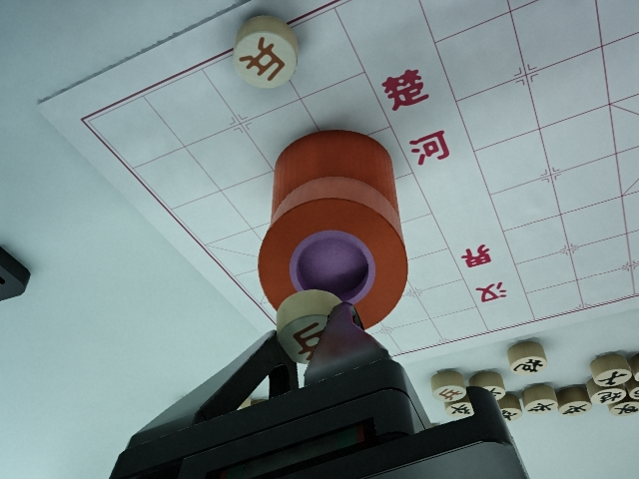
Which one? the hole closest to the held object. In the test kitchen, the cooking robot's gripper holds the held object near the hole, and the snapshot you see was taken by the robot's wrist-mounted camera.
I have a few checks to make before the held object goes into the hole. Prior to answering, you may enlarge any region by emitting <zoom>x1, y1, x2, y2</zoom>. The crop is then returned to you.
<zoom>220, 170, 430, 380</zoom>
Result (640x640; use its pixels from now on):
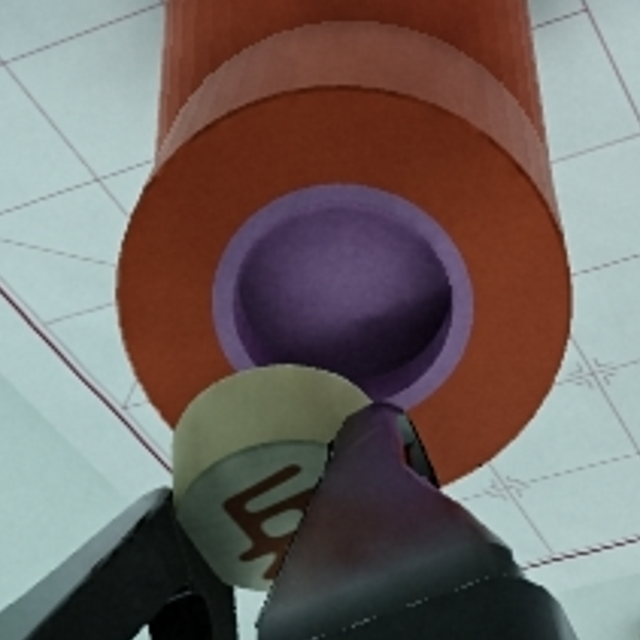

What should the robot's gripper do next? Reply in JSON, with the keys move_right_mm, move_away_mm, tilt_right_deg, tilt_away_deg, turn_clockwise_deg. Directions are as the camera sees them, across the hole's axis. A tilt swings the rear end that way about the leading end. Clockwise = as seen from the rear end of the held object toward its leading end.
{"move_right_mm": 5.4, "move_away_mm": -8.6, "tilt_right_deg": -11, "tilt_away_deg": -16, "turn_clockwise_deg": 0}

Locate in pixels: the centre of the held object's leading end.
[277, 440]

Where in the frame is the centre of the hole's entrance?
[342, 307]

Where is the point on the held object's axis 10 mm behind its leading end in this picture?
[284, 504]

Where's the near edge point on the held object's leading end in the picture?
[294, 360]

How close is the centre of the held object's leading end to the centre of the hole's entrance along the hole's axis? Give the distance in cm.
2.1 cm

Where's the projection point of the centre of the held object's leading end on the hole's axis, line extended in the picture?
[333, 380]

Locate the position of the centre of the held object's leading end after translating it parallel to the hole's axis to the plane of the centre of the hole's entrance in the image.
[291, 362]

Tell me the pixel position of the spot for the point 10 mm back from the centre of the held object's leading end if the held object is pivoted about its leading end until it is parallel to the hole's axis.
[270, 482]
